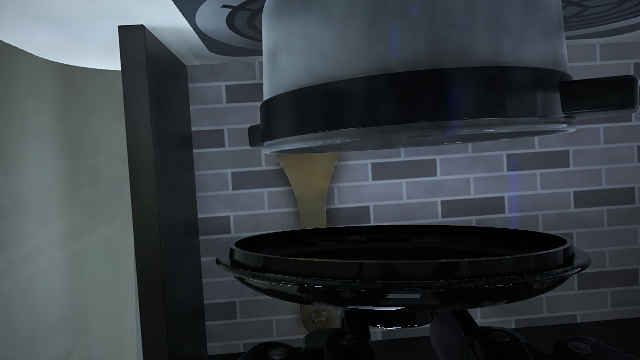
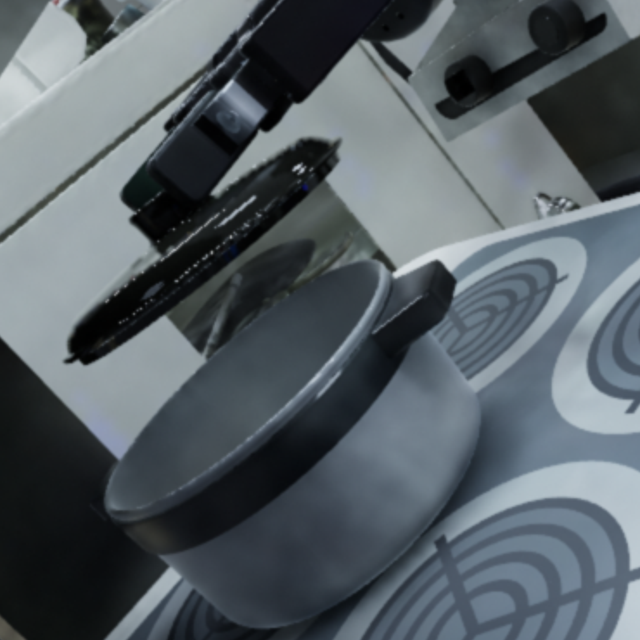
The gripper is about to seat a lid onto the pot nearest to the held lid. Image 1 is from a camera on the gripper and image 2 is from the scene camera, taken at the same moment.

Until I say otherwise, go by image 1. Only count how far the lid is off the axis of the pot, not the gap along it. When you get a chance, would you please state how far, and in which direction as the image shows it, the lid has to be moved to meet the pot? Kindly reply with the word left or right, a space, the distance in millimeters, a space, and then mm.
right 9 mm
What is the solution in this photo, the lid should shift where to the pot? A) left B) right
B
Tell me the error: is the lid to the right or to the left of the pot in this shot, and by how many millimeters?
To the left, 9 millimeters
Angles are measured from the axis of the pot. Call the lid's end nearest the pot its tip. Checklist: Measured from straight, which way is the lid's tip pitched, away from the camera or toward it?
The tip is pitched 4° away from the camera.
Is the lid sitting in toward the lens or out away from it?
in
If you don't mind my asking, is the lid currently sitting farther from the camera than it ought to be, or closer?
closer
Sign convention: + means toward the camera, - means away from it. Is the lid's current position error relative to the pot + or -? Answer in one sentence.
The error is +.
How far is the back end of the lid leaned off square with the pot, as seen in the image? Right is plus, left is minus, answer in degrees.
-2°
